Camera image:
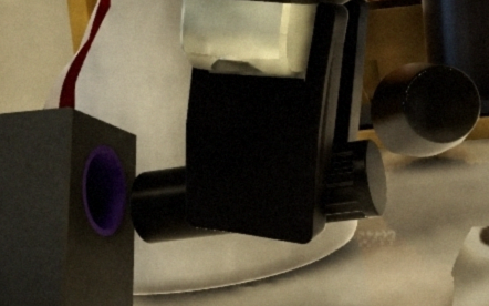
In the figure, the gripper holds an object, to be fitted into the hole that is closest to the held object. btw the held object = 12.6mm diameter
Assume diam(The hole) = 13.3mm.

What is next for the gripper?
Tilt the object's rear end 3 degrees toward the bottom of the picture and 4 degrees to the far side, pivoting on its leading end. Move the object 4 mm toward the top of the picture and 6 mm to the near side. Then slide it straight in.
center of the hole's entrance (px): (105, 190)
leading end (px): (147, 207)
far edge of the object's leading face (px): (164, 205)
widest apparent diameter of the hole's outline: 78 px
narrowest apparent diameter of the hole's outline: 37 px
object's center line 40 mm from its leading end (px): (365, 178)
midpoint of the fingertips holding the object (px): (266, 213)
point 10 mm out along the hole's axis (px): (159, 186)
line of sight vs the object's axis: 61 degrees
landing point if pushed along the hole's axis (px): (123, 209)
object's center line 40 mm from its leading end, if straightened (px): (370, 192)
